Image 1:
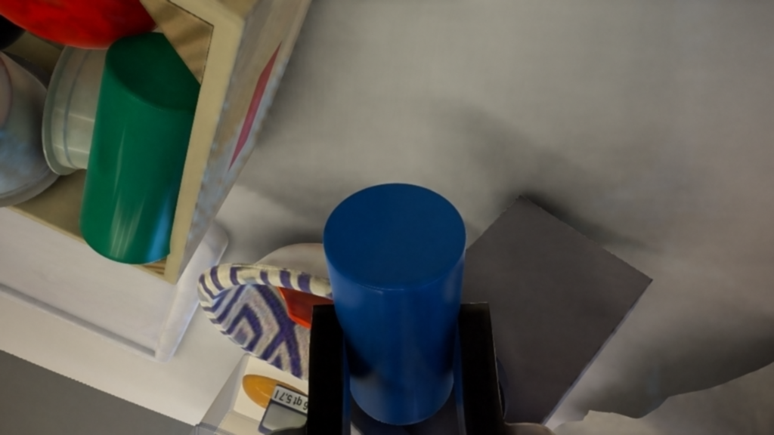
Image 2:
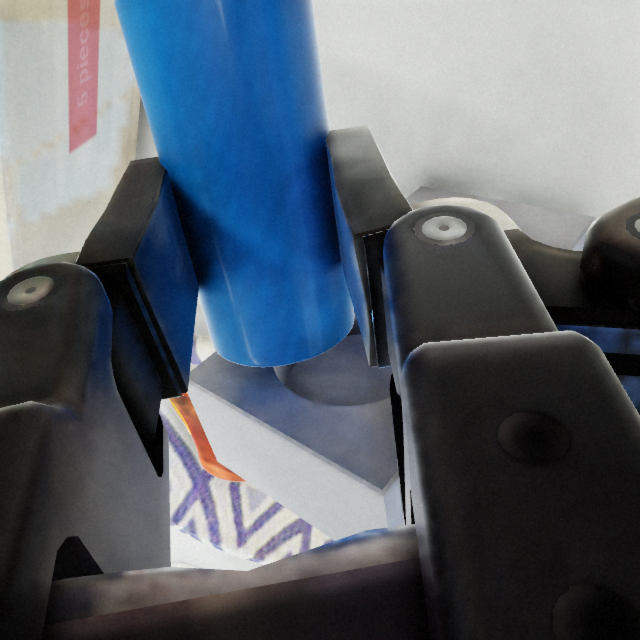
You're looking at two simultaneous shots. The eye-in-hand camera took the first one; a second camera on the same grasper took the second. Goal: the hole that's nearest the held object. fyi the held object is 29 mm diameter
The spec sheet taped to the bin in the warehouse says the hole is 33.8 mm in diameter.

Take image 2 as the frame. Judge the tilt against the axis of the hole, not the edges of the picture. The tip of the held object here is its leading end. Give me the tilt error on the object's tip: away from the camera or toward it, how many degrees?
Toward the camera, 9°

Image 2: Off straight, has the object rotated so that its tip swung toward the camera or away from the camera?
Toward the camera

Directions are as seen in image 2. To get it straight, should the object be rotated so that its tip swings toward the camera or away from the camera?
Away from the camera

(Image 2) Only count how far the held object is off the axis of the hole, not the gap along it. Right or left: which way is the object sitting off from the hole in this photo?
left

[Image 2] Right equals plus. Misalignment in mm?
-13.1 mm

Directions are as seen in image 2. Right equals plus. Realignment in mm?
13.1 mm

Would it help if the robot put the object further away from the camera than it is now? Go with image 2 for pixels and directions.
No
